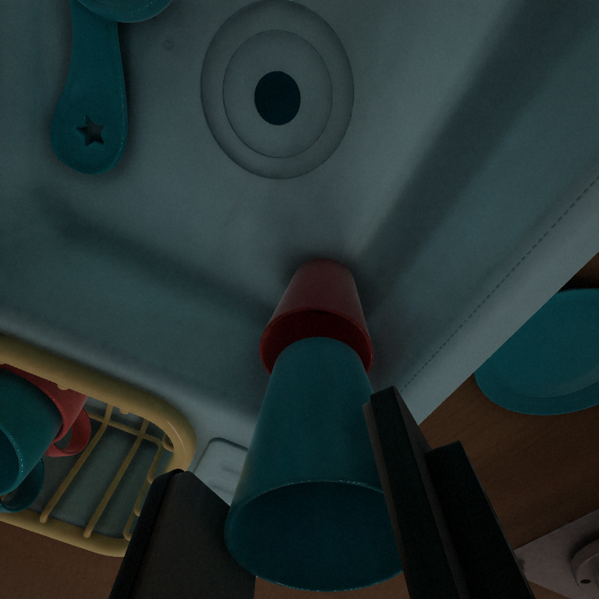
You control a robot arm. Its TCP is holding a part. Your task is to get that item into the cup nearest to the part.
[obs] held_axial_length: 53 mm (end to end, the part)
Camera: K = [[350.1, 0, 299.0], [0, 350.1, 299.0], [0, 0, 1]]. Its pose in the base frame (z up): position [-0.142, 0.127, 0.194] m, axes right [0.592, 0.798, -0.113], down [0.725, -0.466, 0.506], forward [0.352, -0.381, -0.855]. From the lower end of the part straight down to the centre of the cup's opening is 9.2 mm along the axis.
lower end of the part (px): (318, 374)
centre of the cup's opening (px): (315, 355)
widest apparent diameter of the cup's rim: 108 px
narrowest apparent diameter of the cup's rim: 83 px
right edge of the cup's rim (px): (369, 362)
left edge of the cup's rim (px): (262, 349)
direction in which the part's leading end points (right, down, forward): [0.03, -0.47, 0.88]
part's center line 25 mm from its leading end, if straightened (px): (312, 435)
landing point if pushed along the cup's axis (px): (320, 356)

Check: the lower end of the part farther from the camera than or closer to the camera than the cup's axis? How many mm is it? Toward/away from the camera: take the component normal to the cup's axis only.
0.1 mm farther

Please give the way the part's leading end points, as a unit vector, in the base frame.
[-0.01, -0.10, -1.00]

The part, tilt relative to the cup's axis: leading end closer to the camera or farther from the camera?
farther

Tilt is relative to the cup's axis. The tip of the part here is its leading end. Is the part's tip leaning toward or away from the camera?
It's leaning away from the camera.

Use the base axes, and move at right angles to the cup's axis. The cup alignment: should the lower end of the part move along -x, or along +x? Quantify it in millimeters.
1.2 mm -x

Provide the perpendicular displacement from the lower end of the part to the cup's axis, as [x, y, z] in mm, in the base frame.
[-1.2, -1.3, 0.0]

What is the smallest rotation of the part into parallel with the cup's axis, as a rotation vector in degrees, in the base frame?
[6, -1, 0]
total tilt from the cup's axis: 6 degrees
